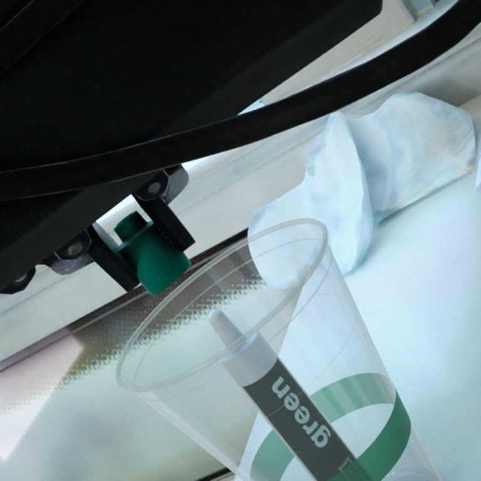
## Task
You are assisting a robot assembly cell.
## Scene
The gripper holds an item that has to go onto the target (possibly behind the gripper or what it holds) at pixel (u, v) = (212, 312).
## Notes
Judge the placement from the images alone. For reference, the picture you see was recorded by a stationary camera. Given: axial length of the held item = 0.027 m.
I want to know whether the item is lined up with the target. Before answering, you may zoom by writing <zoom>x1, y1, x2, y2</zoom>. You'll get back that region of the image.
<zoom>110, 200, 280, 370</zoom>
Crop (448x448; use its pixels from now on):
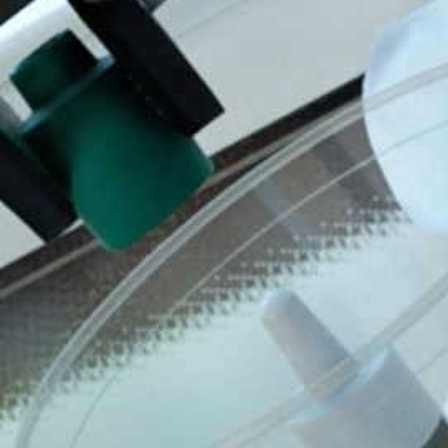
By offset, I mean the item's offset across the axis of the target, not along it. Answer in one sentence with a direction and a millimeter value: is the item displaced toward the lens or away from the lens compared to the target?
It is displaced 3.9 mm away from the lens.
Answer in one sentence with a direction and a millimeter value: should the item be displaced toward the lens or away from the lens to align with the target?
It should be displaced 3.9 mm toward the lens.
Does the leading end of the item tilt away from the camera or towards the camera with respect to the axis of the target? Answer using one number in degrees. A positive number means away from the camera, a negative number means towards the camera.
-7.2
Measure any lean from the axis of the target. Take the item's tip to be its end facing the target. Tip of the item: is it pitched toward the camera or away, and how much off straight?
Toward, 7.2°
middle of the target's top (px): [269, 295]
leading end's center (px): [163, 211]
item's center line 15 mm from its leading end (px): [94, 123]
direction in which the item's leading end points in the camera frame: [0.60, 0.79, 0.15]
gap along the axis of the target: 17.2 mm
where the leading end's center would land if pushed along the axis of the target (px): [239, 307]
